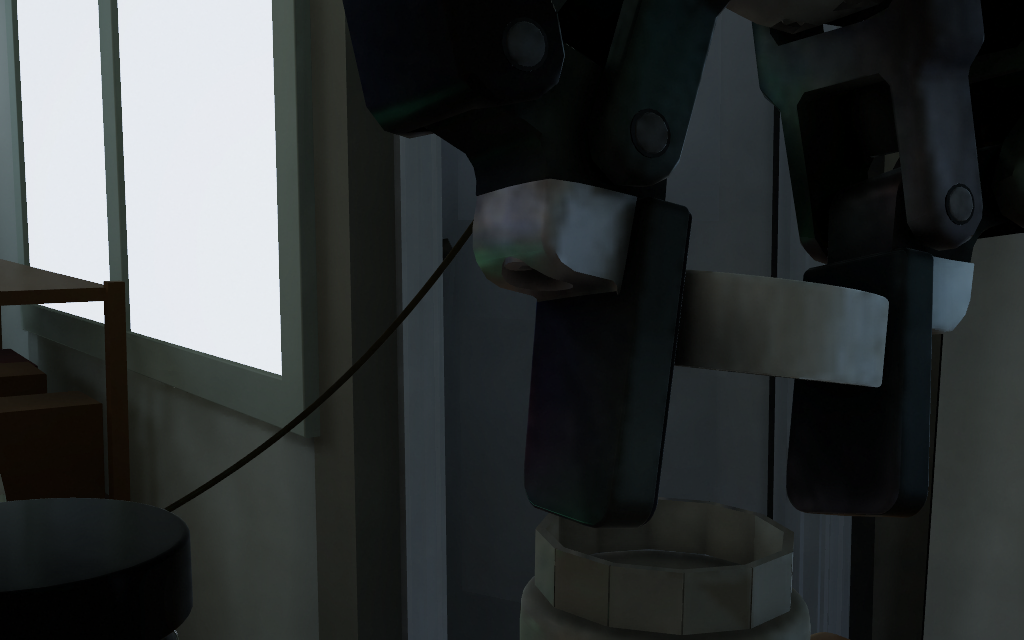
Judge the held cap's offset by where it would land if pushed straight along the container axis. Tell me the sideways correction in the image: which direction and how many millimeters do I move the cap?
Left, 7 mm
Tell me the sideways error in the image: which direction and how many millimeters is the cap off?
Right, 7 mm
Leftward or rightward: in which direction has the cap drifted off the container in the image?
Rightward
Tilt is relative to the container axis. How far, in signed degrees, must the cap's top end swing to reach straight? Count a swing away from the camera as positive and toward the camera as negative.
-9°
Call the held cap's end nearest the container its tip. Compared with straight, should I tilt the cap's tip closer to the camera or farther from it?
Farther from the camera.
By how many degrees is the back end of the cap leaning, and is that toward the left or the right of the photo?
4°, toward the right.
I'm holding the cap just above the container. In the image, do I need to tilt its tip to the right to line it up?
Yes
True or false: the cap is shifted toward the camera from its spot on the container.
False
